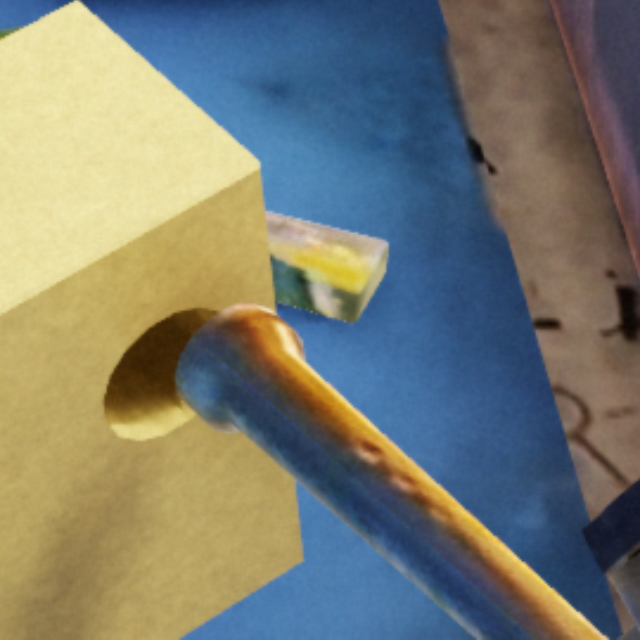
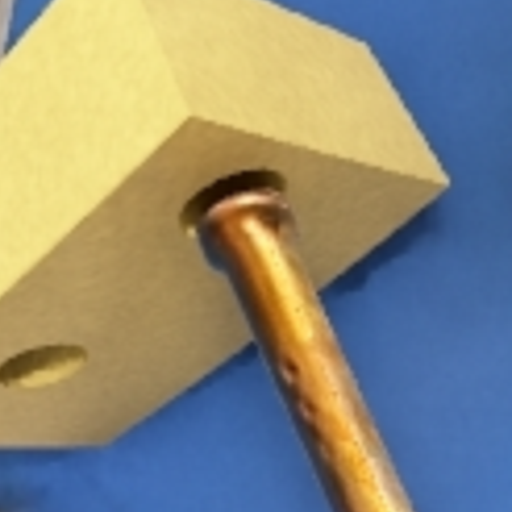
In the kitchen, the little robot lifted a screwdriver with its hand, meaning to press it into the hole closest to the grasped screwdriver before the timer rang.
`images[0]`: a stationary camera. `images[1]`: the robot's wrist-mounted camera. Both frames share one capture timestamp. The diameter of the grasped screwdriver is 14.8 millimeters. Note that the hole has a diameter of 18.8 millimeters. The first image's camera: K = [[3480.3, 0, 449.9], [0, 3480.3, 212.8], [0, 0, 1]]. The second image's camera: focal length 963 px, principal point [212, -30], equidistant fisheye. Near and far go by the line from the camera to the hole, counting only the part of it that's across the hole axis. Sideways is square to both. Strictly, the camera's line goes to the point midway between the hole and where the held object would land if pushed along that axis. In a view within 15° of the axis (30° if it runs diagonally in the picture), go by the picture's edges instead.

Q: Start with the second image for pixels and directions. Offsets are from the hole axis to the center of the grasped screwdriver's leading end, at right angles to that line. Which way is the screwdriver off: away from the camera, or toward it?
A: toward
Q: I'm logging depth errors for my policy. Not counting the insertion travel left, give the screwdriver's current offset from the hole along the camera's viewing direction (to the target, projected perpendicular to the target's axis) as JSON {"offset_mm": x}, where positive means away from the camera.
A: {"offset_mm": -7}
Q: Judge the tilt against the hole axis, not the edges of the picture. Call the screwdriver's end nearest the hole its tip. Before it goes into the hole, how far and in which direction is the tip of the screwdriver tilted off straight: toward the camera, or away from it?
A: 2° away from the camera
